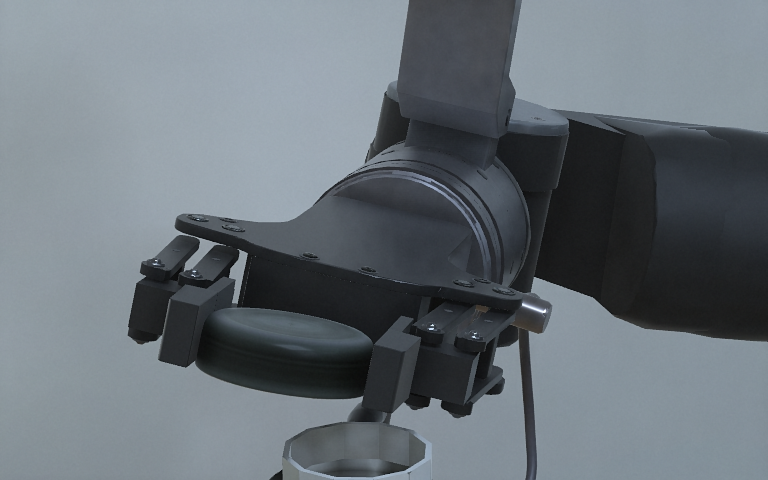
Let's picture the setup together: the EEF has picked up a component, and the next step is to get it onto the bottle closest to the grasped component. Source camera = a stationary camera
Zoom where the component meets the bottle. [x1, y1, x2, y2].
[60, 10, 530, 480]
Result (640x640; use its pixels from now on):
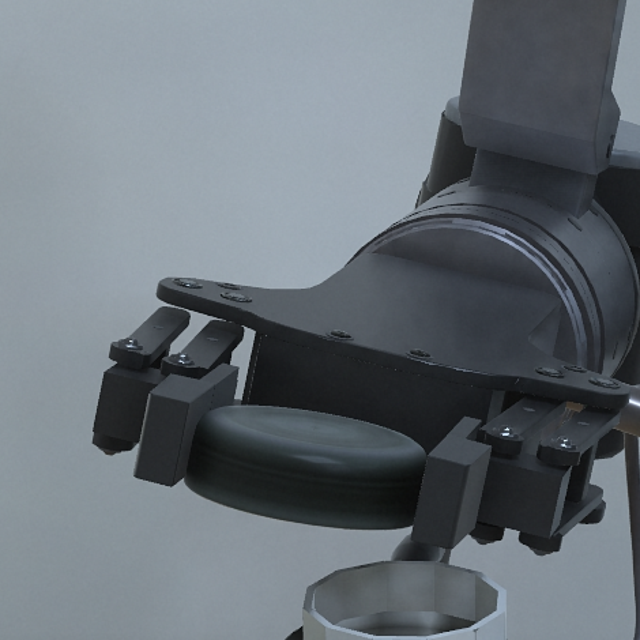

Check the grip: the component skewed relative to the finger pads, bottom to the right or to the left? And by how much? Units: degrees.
0.8° right

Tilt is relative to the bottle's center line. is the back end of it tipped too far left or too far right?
right

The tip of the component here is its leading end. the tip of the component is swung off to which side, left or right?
left

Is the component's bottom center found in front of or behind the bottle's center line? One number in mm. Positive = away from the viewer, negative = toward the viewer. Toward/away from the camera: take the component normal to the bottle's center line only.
4.1

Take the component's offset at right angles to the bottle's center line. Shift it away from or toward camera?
Toward

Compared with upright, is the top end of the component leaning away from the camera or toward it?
away

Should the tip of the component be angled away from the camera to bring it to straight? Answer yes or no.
yes
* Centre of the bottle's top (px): (405, 599)
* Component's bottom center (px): (302, 500)
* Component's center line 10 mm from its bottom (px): (311, 444)
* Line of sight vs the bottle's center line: 67.1°
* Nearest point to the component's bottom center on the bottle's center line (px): (404, 508)
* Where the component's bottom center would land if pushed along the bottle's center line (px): (304, 591)
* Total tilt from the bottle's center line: 14.4°
